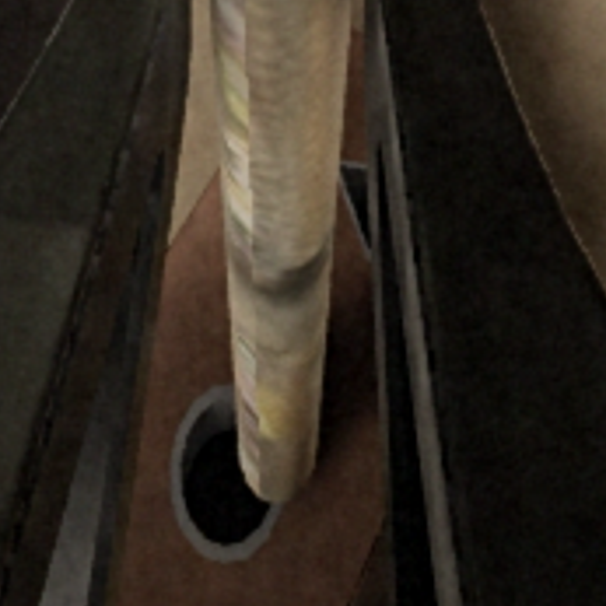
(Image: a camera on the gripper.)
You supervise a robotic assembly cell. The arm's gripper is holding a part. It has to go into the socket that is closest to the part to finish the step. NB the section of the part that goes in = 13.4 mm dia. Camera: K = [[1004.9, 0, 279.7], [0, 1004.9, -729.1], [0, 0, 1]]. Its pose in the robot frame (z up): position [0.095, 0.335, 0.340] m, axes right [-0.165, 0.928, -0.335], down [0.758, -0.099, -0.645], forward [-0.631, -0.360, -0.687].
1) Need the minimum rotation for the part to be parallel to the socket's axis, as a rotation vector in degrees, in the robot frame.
[0, 1, 0]

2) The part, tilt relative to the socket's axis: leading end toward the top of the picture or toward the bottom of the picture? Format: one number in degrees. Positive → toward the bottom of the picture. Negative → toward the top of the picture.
+1

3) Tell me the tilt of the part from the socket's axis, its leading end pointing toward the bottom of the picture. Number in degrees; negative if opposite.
+1

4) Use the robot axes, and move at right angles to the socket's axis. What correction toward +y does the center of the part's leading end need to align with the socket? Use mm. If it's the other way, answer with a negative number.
-7

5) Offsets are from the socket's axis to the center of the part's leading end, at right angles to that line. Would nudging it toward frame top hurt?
Yes

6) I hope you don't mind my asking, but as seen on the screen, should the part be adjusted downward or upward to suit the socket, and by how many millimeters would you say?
Downward, 3 mm

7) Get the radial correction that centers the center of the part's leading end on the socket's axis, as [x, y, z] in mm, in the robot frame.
[3.9, -7.1, 3.6]

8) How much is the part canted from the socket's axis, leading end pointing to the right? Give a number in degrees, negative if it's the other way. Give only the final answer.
0

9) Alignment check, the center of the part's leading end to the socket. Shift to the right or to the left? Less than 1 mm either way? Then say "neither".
Left

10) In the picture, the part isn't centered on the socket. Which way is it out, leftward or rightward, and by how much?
Rightward, 8 mm
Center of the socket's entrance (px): (228,468)
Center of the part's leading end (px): (277,443)
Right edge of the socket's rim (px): (277,468)
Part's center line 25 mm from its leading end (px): (278,401)
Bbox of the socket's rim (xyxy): [180, 398, 276, 544]
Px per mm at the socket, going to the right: 5.8
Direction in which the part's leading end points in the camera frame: [-0.01, 0.86, 0.51]
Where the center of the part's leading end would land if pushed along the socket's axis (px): (277,445)
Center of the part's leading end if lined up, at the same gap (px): (228,466)
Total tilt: 1°
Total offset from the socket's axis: 9 mm
